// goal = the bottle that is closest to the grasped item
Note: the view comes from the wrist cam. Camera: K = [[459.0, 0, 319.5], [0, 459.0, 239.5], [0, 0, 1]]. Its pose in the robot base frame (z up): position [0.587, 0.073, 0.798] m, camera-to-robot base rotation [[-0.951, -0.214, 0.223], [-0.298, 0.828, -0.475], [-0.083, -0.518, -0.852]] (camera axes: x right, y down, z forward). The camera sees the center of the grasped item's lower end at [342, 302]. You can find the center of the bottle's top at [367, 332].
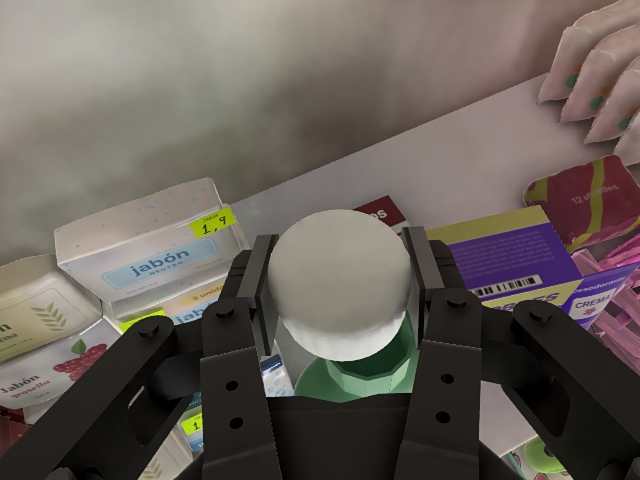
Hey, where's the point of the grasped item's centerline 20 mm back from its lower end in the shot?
[341, 283]
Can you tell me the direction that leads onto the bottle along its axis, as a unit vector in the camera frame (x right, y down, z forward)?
[0.08, 0.52, 0.85]
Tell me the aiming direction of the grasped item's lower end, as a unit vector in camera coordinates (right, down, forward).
[0.08, 0.41, 0.91]
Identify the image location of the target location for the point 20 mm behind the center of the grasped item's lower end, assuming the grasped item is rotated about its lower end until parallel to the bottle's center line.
[340, 276]
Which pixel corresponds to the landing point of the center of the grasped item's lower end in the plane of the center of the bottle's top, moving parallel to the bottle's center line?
[345, 326]
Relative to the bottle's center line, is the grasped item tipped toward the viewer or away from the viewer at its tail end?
Toward
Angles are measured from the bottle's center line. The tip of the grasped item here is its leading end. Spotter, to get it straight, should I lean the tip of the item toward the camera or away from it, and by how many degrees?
Toward the camera, 7°
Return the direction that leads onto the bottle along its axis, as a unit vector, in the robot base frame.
[0.00, 0.00, -1.00]
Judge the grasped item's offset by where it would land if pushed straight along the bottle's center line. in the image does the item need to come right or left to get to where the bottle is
right
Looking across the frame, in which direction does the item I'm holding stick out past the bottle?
To the left.
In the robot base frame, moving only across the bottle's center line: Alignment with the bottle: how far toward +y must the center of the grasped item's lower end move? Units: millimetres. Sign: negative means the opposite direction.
0
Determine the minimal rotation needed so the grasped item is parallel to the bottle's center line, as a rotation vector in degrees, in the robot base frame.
[6, 2, 0]
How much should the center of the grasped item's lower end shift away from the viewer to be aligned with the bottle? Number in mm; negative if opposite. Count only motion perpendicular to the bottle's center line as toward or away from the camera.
-3
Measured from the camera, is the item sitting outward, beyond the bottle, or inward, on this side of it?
Outward
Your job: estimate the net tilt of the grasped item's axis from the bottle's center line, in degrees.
7 deg
